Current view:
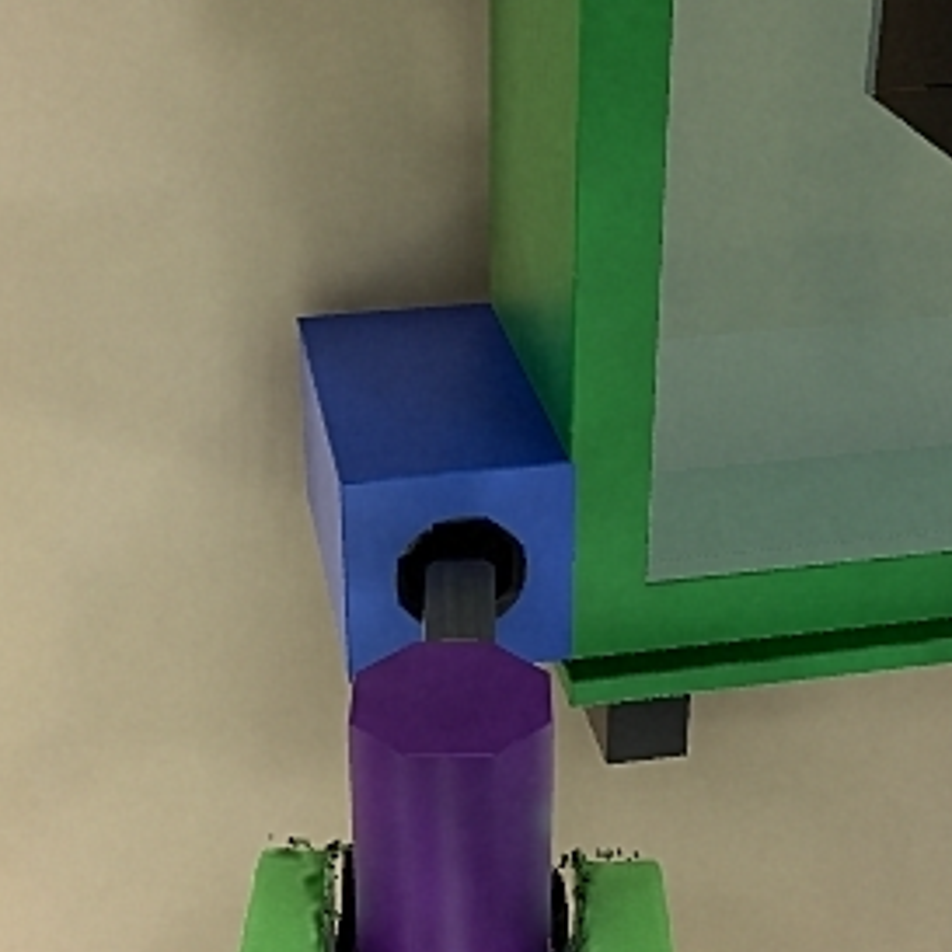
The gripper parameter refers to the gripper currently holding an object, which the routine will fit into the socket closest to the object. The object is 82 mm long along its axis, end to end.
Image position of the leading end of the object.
(460, 580)
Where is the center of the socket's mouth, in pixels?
(461, 575)
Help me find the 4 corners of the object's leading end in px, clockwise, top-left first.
(430, 555), (490, 555), (490, 606), (431, 606)
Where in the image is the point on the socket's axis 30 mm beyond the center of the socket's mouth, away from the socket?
(512, 722)
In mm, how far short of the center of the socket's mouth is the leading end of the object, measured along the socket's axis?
1 mm
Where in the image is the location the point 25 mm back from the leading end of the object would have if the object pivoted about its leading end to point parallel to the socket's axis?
(502, 701)
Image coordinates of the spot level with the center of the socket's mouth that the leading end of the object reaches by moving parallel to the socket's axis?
(459, 576)
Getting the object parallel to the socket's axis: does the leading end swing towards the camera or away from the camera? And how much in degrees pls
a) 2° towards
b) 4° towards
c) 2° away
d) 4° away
b
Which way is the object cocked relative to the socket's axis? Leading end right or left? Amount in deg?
10° right
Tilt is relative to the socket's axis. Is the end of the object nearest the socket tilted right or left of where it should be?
right
